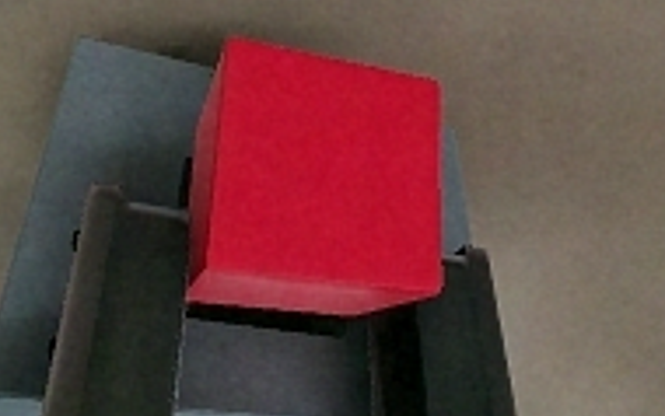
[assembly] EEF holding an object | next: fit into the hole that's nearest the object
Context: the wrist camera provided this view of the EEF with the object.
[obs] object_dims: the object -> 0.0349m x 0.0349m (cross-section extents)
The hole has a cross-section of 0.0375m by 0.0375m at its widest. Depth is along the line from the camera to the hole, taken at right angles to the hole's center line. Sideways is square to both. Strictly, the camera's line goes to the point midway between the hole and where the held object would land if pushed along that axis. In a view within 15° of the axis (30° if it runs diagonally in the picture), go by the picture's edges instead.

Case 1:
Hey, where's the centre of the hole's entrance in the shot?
[262, 244]
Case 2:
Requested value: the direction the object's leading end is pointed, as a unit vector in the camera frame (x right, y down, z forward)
[-0.29, 0.24, 0.93]
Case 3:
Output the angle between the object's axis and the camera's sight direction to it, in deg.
20°
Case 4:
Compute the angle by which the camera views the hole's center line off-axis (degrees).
32°
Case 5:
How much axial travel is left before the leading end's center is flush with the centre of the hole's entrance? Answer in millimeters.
10.7 mm
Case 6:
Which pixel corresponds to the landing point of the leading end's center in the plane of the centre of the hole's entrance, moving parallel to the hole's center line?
[261, 245]
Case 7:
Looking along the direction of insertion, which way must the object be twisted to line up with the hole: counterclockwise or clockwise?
clockwise
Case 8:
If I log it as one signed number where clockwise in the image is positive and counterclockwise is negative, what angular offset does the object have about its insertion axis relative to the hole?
-2°
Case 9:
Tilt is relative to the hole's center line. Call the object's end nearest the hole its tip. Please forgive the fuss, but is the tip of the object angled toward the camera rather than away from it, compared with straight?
No
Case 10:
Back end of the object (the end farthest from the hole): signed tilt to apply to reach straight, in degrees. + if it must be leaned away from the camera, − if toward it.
15°
